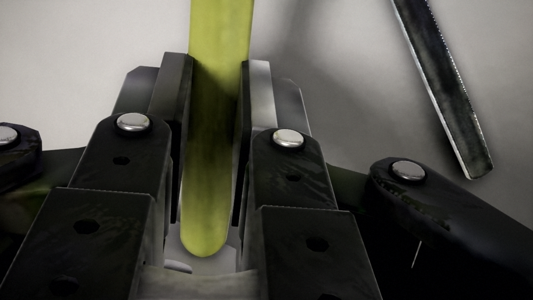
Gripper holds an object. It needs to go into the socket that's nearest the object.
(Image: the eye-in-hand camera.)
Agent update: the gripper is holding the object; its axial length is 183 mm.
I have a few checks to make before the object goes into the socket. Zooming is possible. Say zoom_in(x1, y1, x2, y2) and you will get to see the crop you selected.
zoom_in(70, 50, 320, 300)
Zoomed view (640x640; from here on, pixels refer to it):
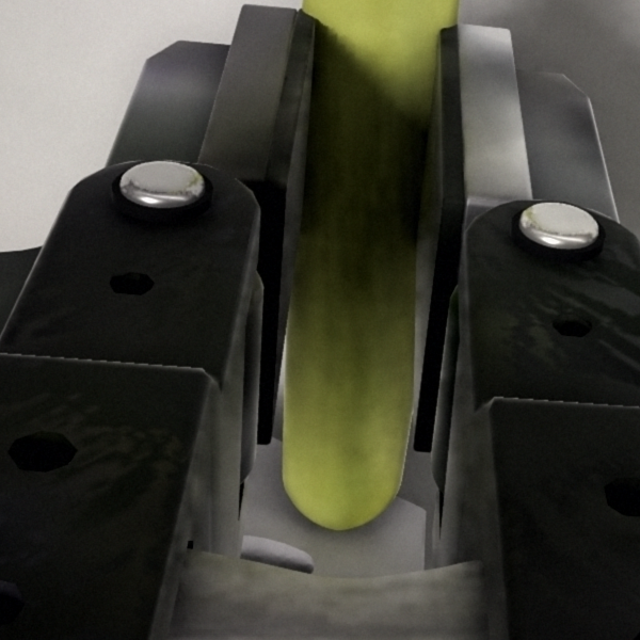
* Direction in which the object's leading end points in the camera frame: [-0.12, 0.85, 0.51]
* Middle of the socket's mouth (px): (239, 562)
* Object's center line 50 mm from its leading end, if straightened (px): (376, 95)
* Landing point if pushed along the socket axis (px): (338, 516)
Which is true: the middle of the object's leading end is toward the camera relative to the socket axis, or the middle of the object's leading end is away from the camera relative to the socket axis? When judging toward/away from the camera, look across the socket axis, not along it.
Away
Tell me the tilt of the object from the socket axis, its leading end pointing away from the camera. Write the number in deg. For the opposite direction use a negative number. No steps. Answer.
+1
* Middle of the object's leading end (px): (339, 510)
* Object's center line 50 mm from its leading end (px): (372, 98)
